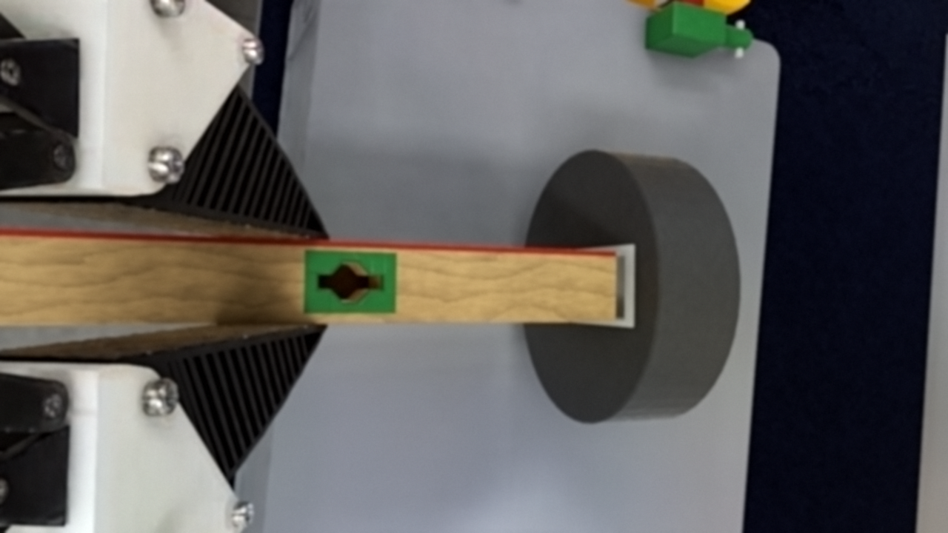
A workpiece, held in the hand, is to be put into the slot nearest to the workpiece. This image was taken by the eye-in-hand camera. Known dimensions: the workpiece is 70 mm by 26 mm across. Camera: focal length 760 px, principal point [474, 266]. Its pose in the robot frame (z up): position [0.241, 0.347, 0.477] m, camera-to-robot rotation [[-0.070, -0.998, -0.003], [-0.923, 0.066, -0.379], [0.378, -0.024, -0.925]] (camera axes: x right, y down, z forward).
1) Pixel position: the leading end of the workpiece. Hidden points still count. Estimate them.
[568, 285]

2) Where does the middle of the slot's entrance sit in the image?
[578, 285]

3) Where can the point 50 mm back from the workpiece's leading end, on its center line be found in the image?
[455, 283]

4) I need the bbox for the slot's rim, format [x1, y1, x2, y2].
[540, 251, 625, 320]

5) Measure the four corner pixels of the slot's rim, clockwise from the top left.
[541, 257], [625, 251], [624, 320], [540, 314]

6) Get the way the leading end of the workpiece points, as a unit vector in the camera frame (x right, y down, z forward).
[0.92, 0.02, 0.40]

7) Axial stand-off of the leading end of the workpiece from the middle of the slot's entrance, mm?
10 mm

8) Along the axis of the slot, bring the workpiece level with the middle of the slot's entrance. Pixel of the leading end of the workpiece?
[589, 285]

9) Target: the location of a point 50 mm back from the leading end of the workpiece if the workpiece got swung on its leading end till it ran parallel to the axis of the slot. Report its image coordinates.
[454, 283]

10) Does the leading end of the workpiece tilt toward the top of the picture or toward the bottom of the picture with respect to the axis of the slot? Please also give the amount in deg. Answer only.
0°

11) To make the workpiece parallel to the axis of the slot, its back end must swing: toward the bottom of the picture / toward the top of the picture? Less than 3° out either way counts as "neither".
neither

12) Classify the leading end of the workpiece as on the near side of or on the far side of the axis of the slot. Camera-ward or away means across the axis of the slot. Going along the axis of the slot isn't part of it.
near side

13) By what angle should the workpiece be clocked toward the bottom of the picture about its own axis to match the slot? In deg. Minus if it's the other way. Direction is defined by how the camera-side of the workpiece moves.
-1

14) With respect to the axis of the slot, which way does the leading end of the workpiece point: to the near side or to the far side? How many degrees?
far side, 1°

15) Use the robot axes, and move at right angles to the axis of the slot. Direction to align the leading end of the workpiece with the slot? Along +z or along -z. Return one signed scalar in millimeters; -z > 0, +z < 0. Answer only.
9

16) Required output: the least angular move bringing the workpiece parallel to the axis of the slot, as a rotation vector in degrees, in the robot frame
[-1, 0, 0]

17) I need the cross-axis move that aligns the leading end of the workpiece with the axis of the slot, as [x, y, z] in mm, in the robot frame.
[0.0, 0.0, -8.8]

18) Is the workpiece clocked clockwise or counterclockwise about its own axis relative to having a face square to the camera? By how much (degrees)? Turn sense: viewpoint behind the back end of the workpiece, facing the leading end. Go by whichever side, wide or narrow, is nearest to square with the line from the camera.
0°

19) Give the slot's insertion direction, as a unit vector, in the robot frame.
[-0.09, -1.00, 0.00]
